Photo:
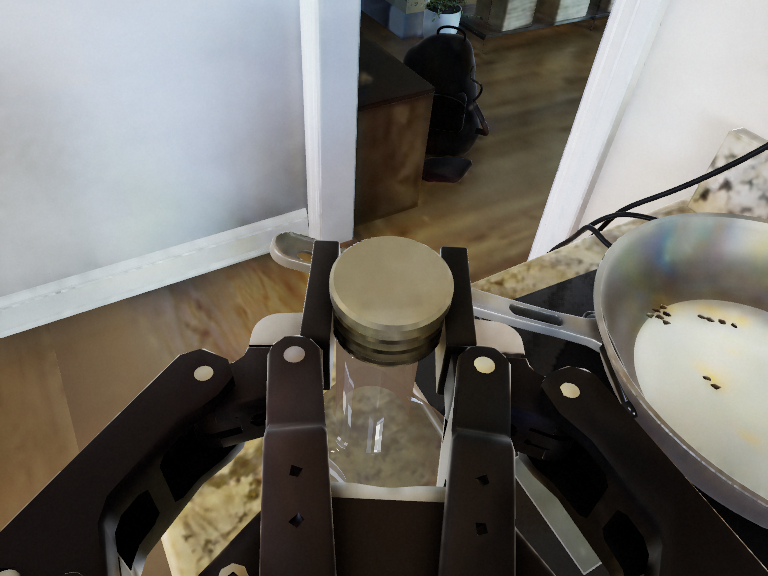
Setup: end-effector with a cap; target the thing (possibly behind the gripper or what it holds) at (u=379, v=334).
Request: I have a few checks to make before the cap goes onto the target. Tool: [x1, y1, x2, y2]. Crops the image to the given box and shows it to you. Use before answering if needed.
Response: [310, 250, 500, 440]
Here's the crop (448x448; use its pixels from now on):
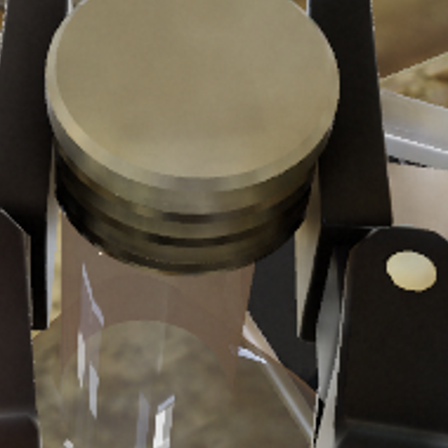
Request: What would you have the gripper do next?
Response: Tilt the cap's tail end 5° away from the camera, pivoting on its lower end. Move the cap 0.2 cm left and 0.4 cm away from the camera. Then slide it straight on.
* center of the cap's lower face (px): (183, 161)
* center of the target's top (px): (163, 198)
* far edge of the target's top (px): (171, 123)
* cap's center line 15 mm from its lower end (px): (192, 77)
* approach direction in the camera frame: [-0.07, 0.70, 0.71]
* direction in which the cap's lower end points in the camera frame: [-0.06, 0.64, 0.77]
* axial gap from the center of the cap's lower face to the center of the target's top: 1.1 cm
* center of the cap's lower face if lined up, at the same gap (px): (169, 135)
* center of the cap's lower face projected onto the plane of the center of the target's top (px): (177, 224)
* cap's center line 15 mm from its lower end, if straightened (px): (193, 68)
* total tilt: 5°
